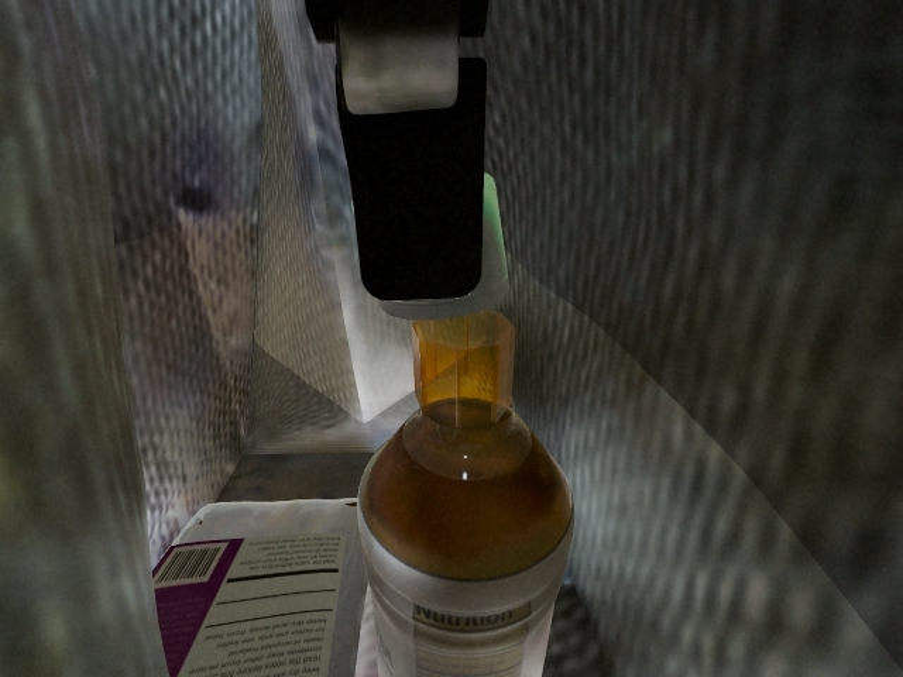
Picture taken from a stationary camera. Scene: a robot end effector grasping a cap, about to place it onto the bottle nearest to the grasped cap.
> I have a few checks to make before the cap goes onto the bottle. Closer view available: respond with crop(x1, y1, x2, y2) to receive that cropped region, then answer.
crop(360, 190, 640, 470)
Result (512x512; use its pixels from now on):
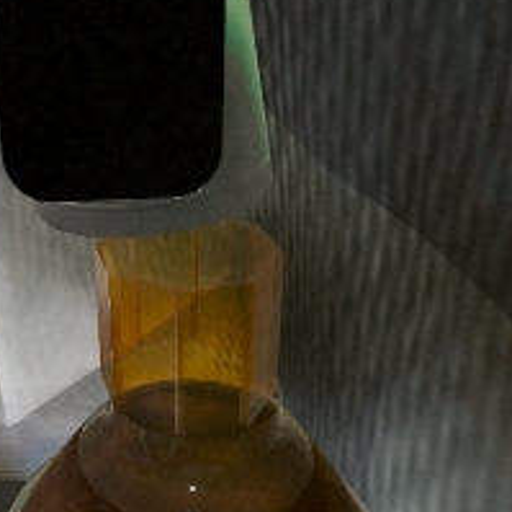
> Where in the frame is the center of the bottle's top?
[187, 247]
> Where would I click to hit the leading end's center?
[152, 188]
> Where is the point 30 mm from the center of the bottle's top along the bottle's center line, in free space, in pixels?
[187, 14]
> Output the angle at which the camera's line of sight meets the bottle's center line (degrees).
65°
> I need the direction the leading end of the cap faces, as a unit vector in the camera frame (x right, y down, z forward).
[0.14, 0.88, 0.46]
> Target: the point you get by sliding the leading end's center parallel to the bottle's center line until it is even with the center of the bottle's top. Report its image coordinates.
[153, 247]
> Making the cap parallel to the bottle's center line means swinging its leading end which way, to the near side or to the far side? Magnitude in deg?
near side, 1°
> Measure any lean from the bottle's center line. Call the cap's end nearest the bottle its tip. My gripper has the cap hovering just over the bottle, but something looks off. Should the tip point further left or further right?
Further left.
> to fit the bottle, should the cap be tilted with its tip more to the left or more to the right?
left
